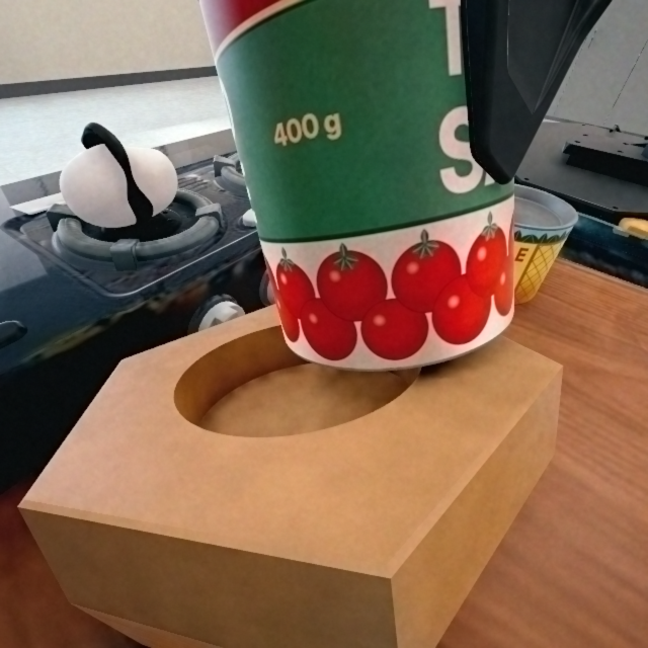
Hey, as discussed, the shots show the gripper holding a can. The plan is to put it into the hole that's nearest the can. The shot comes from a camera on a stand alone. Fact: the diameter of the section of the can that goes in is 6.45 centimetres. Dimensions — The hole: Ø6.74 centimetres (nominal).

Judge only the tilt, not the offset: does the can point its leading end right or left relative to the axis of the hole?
Right

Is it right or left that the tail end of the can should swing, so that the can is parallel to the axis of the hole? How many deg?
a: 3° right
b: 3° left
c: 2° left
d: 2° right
a

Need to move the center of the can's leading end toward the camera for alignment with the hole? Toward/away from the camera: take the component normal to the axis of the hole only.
Yes

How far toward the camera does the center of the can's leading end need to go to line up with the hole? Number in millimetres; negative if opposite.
10.2

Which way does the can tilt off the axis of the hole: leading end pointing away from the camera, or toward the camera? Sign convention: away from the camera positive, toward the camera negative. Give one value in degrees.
2

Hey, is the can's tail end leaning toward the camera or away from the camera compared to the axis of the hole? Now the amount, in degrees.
Toward, 2°

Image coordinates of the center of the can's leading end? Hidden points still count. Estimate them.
[391, 315]

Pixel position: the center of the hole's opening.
[299, 360]

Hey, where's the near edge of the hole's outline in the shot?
[285, 436]

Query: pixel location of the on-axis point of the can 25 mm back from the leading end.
[380, 230]

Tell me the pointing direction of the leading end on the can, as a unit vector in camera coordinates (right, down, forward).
[0.19, 0.91, 0.37]

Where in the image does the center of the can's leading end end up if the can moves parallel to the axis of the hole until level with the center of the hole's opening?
[393, 335]
